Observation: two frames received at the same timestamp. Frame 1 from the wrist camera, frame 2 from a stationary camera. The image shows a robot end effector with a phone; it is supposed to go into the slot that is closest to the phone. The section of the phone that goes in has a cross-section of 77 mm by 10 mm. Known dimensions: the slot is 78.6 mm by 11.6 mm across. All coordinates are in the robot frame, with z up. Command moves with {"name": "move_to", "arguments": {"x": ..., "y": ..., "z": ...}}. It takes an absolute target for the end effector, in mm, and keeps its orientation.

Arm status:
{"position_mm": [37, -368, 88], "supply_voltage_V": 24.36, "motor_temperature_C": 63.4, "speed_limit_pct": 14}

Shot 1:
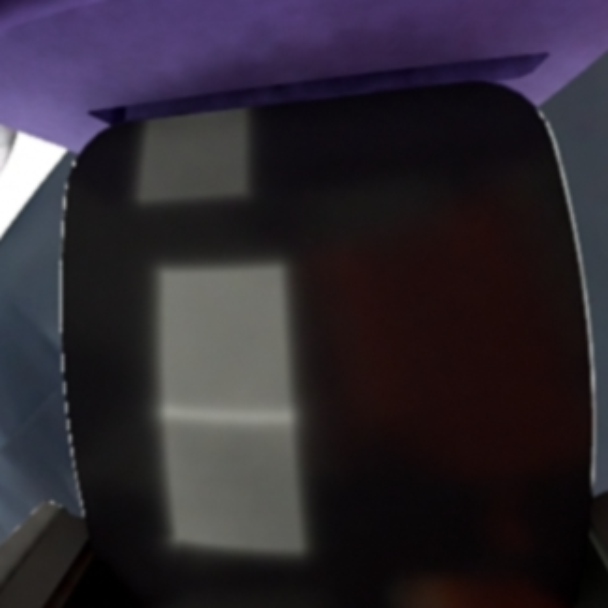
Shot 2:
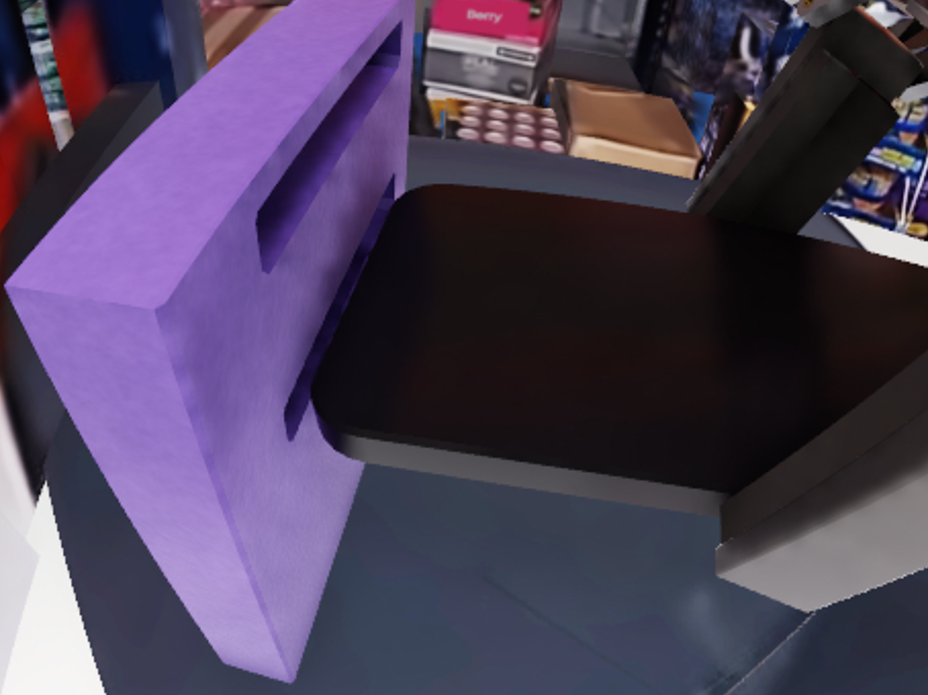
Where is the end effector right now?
[37, -368, 88]
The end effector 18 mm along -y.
{"name": "move_to", "arguments": {"x": 37, "y": -386, "z": 88}}
